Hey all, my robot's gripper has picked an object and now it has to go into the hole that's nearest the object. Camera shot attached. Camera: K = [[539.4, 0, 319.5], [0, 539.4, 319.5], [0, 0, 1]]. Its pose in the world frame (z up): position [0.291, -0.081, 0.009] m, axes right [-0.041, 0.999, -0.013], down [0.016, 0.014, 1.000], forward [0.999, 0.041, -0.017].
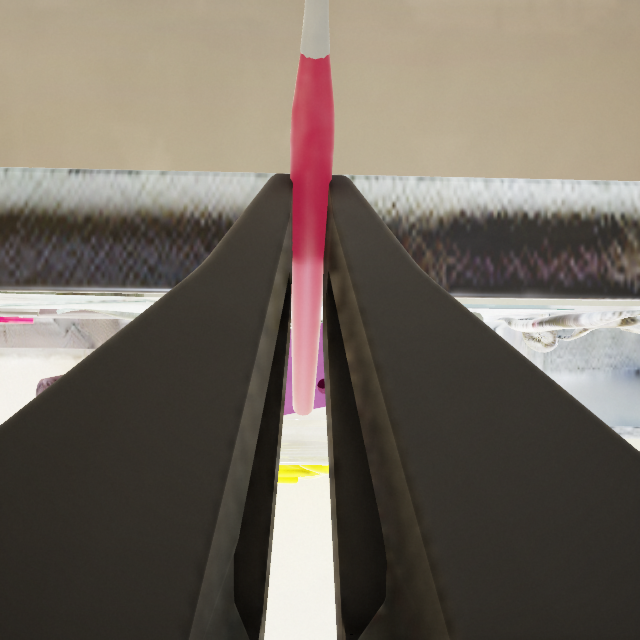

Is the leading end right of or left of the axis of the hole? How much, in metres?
Left, 0.0097 m
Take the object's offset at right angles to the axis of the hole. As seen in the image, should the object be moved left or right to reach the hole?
Right
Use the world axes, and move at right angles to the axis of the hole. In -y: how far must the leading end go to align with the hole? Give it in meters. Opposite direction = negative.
-0.0097
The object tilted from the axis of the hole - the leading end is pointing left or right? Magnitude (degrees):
Left, 0.4 deg
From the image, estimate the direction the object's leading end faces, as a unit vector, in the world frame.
[0.84, 0.00, 0.54]
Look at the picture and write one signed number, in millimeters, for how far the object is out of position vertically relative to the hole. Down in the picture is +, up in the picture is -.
-2.5 mm
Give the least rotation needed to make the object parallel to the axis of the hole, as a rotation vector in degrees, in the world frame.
[0, 33, 0]
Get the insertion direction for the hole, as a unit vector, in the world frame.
[1.00, 0.00, 0.00]
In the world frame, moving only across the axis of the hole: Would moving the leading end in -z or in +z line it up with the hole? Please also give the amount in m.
+z, 0.0024 m
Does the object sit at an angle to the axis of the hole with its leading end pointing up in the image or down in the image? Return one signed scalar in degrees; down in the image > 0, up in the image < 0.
32.9
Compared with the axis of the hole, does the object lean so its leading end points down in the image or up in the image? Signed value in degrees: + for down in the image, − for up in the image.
32.9
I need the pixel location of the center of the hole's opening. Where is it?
(325, 386)
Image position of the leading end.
(303, 407)
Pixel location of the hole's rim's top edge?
(325, 378)
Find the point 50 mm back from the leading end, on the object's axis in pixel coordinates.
(307, 294)
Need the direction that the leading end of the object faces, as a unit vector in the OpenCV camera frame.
[-0.04, 0.56, 0.83]
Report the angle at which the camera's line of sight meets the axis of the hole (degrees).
6.7 deg
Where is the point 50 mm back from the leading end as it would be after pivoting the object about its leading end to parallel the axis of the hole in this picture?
(305, 449)
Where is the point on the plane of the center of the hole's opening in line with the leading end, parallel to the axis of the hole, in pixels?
(301, 380)
